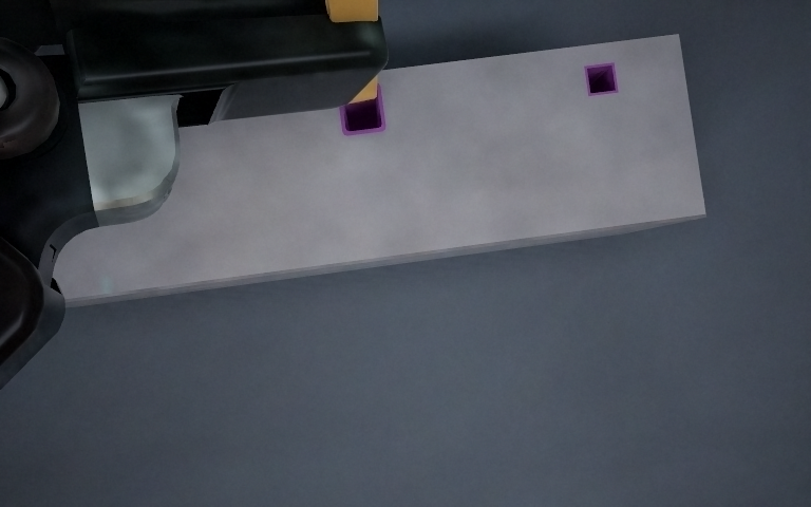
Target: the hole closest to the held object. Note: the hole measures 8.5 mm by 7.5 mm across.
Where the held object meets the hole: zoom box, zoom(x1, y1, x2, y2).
zoom(280, 40, 410, 170)
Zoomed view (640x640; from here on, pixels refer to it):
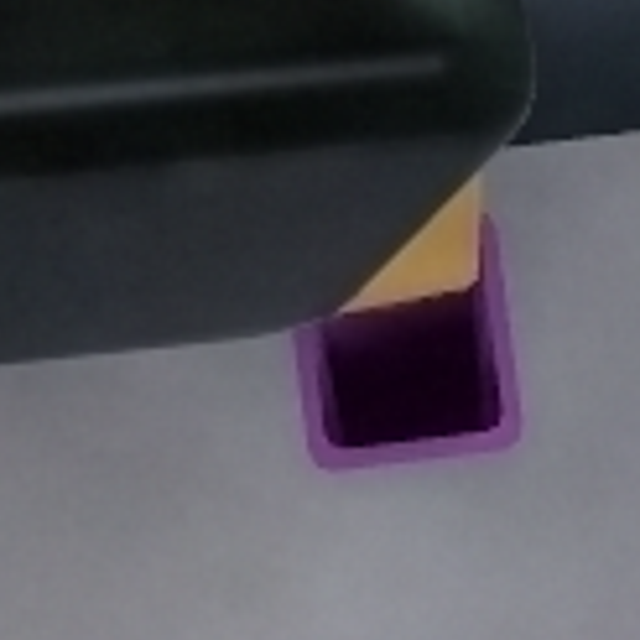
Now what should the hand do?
Twist the held object 5° clockwise, as seen from its rear end. Then push it straight in.
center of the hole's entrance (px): (402, 340)
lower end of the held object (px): (380, 207)
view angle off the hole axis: 14°
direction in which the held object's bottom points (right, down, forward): [-0.04, 0.04, 1.00]
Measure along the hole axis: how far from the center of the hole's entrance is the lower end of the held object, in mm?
Unclear from nearly end-on: roughly 10 to 26 mm. A look from the side would help.
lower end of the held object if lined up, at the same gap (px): (387, 207)
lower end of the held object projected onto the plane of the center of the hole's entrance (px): (396, 339)
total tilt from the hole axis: 1°
